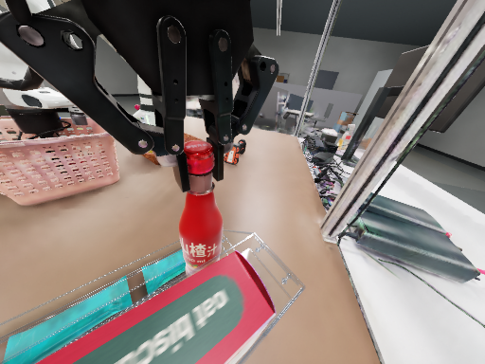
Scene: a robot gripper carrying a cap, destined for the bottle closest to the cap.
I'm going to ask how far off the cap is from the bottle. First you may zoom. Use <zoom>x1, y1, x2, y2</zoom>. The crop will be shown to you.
<zoom>150, 110, 250, 210</zoom>
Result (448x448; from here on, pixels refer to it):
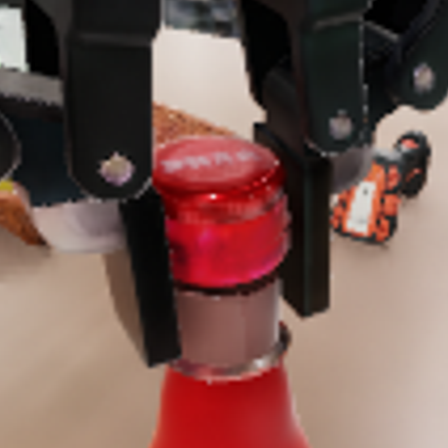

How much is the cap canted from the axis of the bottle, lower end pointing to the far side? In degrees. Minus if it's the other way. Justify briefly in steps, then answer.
If it were straight, the cap would be seen about 63° from end-on
It's seen about 57° from end-on
Its tail end leans 63 - 57 = 6° to the near side, so its lower end points to the far side
Answer: 6

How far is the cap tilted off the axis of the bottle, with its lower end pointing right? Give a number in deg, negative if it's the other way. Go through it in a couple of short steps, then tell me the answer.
Lower end at [219, 246]
10 mm back along its center line: [215, 203]
If it were straight, that would be at [217, 201]
The difference has a component of 2.9 px left
At about 5.28 px/mm, that's 2.9 / 5.28 = 0.5 mm
Its tail end leans asin(0.5 / 10) = 3° that way, so its lower end points right
Answer: 3
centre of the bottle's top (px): [222, 268]
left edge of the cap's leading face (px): [147, 249]
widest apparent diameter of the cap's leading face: 142 px
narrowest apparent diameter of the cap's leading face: 75 px
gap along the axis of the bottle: 4.4 mm
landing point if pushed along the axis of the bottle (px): [220, 264]
